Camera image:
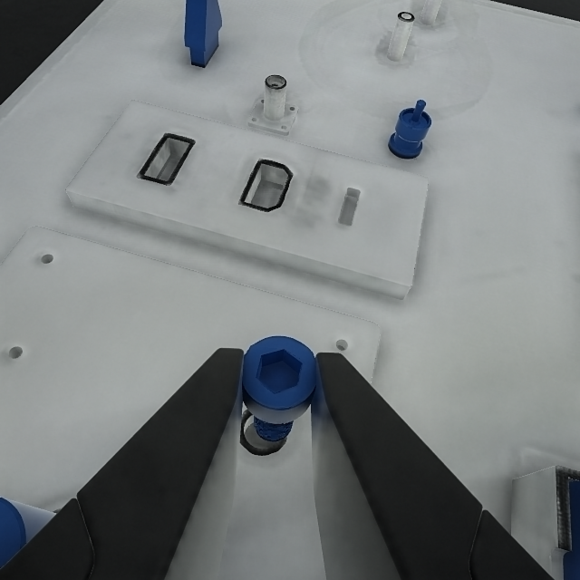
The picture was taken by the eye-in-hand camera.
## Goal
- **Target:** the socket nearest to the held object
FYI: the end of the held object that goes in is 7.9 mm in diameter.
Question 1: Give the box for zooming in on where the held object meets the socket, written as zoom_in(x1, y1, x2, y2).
zoom_in(190, 360, 350, 520)
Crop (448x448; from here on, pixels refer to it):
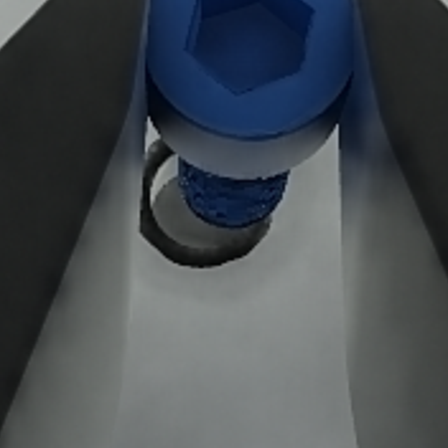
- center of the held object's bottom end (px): (232, 175)
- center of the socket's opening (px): (202, 195)
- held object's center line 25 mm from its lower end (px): (248, 48)
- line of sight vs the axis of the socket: 14 deg
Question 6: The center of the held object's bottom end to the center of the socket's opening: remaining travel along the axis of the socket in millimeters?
Can't tell exactly when looking along the axis: about 13 to 26 mm. A side view would settle it.
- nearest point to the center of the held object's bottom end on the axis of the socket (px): (212, 120)
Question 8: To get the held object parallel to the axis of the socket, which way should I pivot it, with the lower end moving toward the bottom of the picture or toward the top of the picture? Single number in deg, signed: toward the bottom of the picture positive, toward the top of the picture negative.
-1
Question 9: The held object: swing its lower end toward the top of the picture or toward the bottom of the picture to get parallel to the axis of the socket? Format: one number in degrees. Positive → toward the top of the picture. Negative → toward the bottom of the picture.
1
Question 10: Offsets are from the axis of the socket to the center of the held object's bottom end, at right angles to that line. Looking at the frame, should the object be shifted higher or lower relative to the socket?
Higher
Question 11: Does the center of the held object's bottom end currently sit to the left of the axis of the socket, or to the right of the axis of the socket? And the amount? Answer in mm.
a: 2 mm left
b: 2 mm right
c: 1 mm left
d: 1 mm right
b
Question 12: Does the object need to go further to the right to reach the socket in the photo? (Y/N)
N
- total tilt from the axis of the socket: 2 deg
